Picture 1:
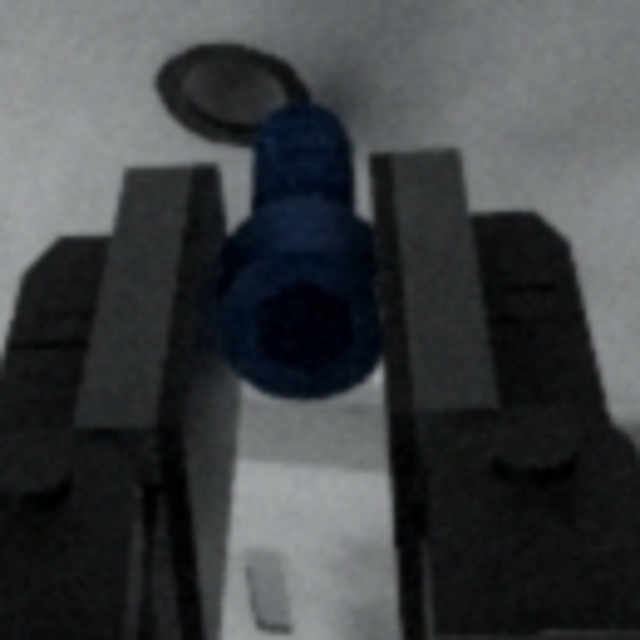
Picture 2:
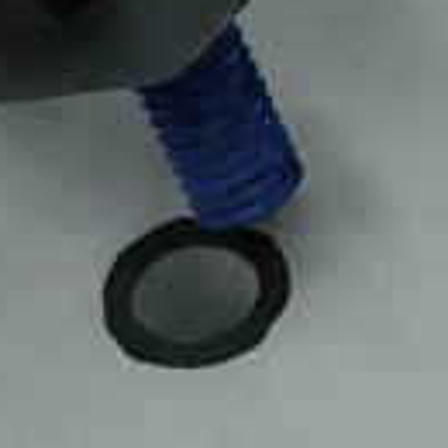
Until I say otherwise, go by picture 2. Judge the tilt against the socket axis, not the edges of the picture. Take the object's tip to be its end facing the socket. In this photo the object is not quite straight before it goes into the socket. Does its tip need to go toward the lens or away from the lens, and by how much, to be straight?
Away from the lens, 21°

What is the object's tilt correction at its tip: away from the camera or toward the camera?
The tip needs 21° away from the camera.

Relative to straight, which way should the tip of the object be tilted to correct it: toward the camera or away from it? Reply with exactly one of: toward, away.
away

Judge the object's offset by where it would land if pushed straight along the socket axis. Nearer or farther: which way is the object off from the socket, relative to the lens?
Farther

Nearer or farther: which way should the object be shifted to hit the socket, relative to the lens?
Nearer

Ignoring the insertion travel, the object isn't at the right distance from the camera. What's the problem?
It's too far from the camera.

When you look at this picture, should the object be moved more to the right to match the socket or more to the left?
left

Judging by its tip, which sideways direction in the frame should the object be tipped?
Left

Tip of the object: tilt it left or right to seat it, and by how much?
Left by 11°
